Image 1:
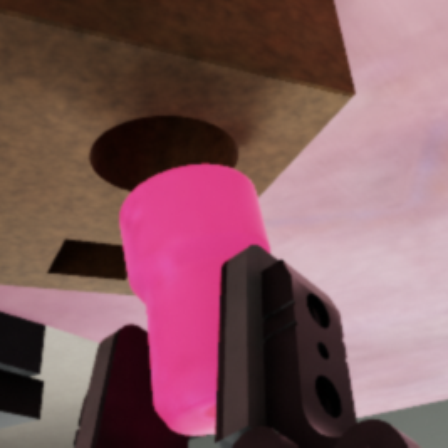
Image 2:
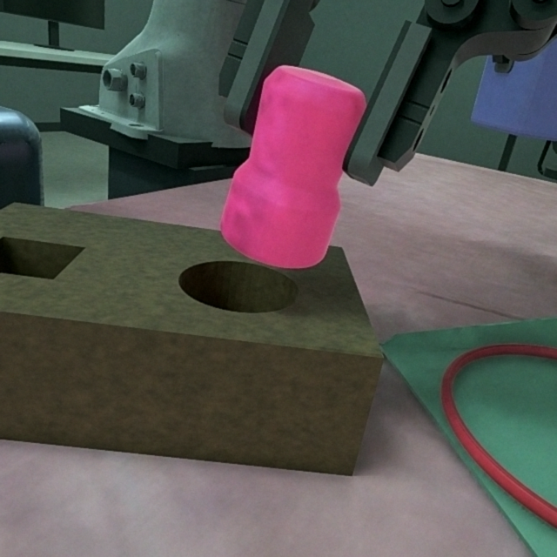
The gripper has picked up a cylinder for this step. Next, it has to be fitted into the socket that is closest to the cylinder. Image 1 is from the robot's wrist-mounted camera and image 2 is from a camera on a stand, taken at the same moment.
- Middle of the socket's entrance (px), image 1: [165, 158]
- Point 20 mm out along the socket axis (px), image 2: [247, 225]
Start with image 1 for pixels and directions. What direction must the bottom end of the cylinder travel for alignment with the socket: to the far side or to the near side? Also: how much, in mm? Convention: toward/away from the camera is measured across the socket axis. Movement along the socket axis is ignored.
7 mm to the far side
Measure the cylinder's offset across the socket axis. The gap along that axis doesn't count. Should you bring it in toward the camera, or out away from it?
Out away from it
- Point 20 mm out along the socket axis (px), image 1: [165, 228]
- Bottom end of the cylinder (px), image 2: [271, 242]
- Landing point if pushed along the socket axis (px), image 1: [186, 144]
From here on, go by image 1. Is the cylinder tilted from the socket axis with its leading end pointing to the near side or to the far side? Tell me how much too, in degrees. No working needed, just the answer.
5° to the far side
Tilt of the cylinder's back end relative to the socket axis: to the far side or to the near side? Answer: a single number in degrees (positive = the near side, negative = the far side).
5
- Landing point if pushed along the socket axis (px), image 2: [264, 291]
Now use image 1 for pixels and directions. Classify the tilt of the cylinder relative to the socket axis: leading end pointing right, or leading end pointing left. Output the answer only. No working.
Left
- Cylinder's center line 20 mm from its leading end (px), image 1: [203, 277]
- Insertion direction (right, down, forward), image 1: [-0.09, -0.78, 0.62]
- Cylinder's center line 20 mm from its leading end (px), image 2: [290, 181]
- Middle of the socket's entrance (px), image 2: [239, 284]
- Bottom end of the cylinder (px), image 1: [187, 201]
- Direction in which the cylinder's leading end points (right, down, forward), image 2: [-0.27, 0.84, 0.47]
